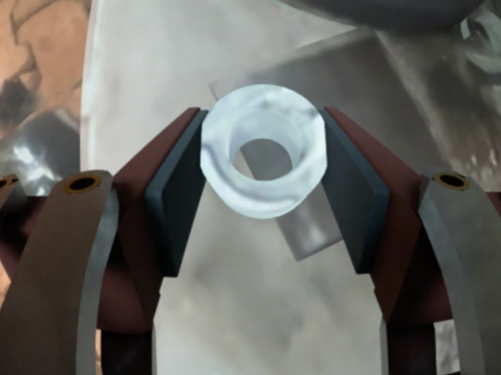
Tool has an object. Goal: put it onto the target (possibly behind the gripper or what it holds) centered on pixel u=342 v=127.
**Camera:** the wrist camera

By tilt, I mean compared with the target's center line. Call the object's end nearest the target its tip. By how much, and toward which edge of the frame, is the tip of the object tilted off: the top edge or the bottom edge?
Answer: 4° toward the bottom edge
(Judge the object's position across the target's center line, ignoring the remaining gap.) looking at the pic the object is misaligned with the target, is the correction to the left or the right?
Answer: to the right
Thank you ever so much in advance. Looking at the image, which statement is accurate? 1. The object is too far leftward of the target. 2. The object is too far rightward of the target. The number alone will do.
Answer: 1
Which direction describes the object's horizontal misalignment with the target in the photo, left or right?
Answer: Left
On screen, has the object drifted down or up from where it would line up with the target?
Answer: Down
